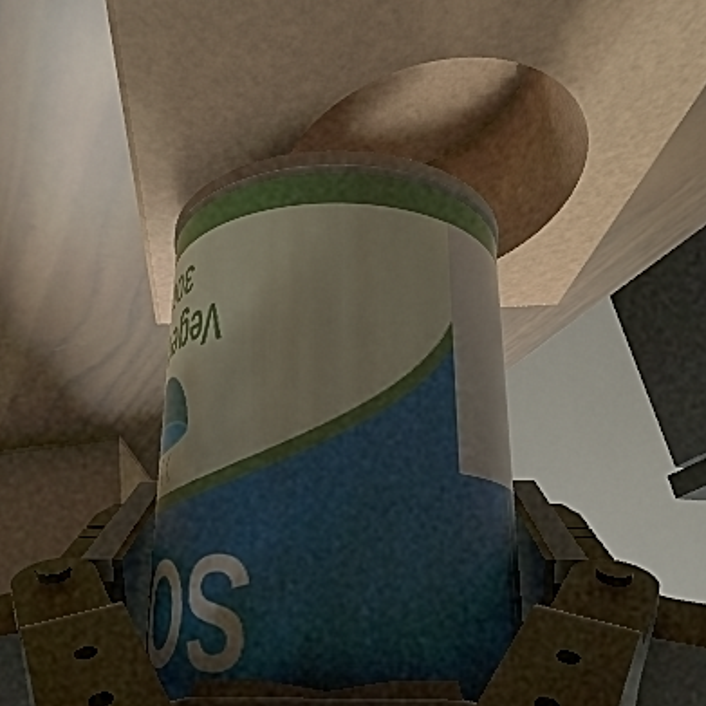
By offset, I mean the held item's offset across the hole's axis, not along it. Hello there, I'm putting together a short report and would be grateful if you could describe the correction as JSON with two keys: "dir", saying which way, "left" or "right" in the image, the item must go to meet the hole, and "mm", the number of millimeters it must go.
{"dir": "right", "mm": 22}

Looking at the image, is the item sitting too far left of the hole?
Yes

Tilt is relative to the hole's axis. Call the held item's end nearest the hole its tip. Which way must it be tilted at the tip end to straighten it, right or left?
left

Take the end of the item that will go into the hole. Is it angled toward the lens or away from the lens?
Toward the lens
